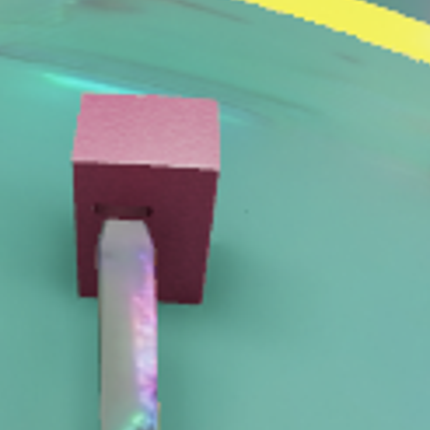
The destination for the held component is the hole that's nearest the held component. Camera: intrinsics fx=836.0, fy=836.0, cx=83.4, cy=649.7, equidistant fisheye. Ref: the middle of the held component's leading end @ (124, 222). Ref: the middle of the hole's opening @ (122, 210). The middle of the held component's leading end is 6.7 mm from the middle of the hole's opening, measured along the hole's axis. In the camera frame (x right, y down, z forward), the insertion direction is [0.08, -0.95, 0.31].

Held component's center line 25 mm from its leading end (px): (126, 304)
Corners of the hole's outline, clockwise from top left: (92, 203), (152, 206), (151, 217), (92, 214)
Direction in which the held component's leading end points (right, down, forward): [0.01, -0.97, 0.24]
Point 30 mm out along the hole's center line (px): (114, 298)
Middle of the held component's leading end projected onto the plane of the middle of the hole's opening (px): (126, 204)
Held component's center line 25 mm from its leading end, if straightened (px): (118, 298)
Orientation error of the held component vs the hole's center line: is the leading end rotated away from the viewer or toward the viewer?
Toward
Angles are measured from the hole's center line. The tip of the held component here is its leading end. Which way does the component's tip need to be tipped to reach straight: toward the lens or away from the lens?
Away from the lens, by 4.4°.
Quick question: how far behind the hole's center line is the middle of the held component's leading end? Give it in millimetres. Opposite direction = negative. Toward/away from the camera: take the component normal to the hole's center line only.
-2.2
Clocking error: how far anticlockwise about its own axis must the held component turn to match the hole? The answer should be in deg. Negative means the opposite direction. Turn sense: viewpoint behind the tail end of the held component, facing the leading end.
7.0
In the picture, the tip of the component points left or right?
left
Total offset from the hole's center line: 2.3 mm
